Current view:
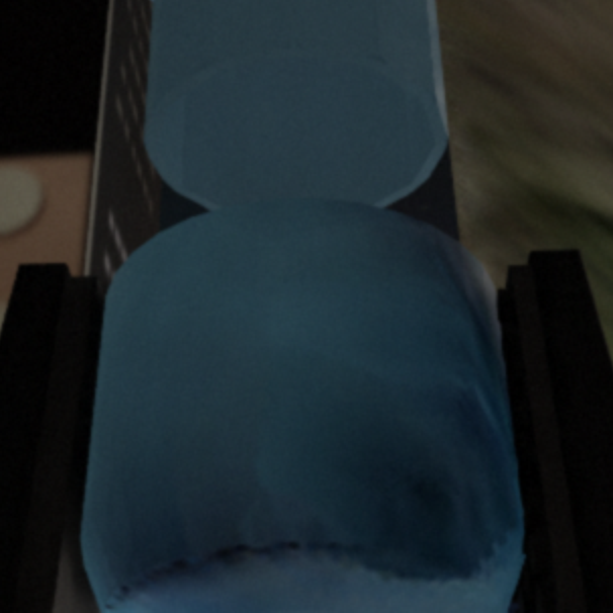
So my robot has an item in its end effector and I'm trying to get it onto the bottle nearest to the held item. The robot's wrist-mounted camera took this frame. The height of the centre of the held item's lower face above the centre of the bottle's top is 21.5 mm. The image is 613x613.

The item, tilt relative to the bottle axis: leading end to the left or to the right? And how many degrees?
0 deg
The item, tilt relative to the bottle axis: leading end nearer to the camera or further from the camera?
Further
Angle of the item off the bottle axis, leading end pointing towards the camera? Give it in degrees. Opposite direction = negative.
-7
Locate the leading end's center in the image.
(301, 323)
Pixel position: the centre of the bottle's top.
(296, 147)
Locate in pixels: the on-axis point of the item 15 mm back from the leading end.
(301, 460)
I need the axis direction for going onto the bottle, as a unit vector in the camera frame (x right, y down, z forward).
[0.00, -0.84, 0.54]
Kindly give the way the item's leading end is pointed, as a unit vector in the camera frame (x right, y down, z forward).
[0.01, -0.77, 0.64]
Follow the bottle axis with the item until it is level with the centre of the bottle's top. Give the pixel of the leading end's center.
(298, 146)
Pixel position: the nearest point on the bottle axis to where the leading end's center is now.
(299, 324)
